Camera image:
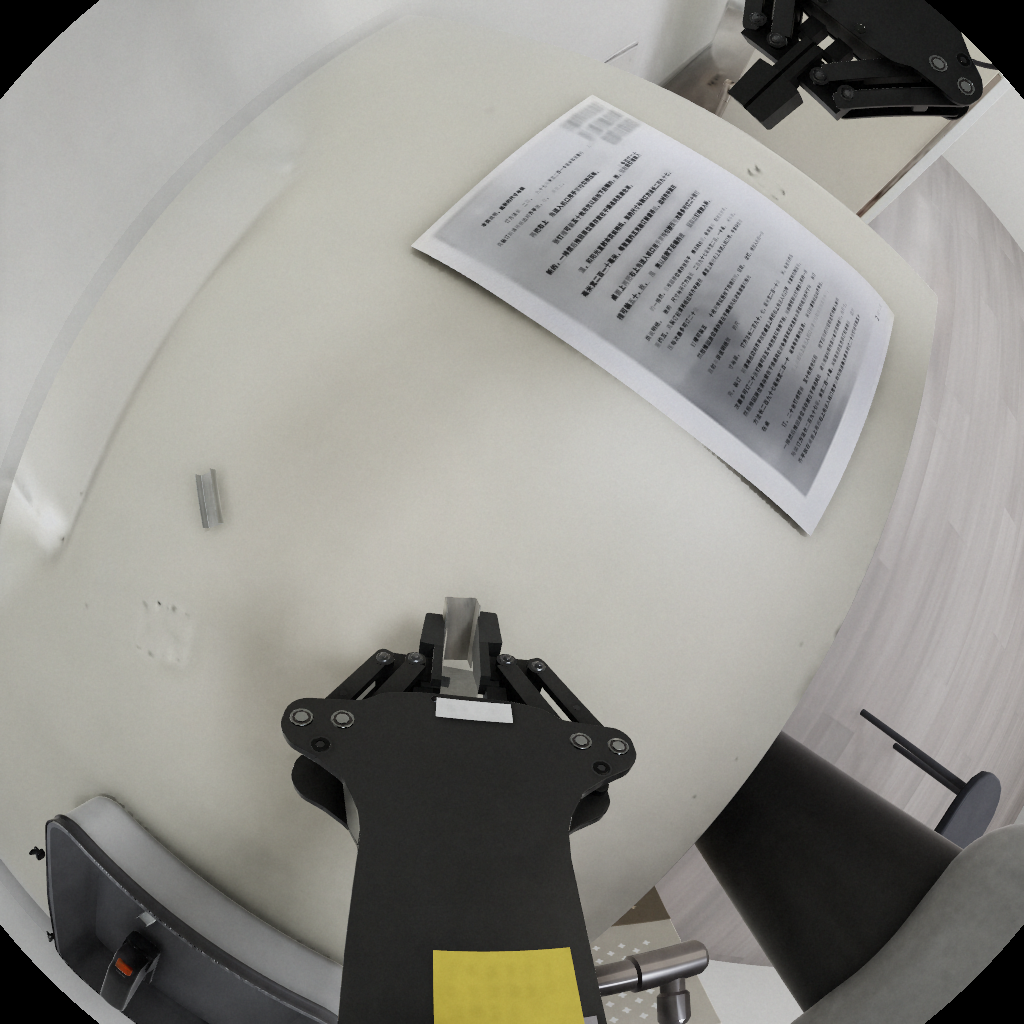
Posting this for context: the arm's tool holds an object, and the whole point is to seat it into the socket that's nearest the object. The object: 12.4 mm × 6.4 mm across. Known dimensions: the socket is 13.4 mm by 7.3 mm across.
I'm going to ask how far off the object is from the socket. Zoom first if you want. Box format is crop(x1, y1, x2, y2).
crop(380, 580, 530, 730)
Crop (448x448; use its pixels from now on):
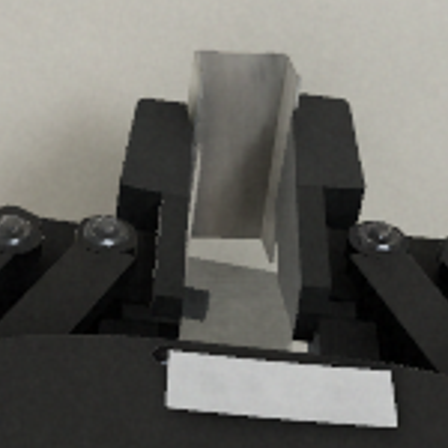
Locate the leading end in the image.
(221, 250)
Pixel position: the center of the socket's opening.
(159, 297)
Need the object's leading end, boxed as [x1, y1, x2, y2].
[171, 236, 273, 264]
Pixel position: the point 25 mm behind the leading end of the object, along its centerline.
(244, 82)
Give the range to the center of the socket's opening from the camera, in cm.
18.6 cm
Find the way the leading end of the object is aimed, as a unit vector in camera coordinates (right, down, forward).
[-0.16, 0.96, 0.23]
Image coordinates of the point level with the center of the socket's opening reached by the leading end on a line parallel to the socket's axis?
(214, 309)
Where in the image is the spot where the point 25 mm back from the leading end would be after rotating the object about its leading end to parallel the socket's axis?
(244, 81)
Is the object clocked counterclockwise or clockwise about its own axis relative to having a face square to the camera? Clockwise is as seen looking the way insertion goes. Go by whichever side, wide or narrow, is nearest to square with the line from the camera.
Counterclockwise
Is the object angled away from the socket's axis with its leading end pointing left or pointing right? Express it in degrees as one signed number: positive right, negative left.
0
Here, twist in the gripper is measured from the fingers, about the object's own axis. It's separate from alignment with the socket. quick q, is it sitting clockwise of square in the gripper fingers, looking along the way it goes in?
no
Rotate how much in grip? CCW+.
-11°
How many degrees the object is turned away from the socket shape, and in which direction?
19° counterclockwise
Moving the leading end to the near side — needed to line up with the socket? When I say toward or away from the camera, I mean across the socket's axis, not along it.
No
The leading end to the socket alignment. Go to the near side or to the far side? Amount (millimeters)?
Far side, 1.2 mm
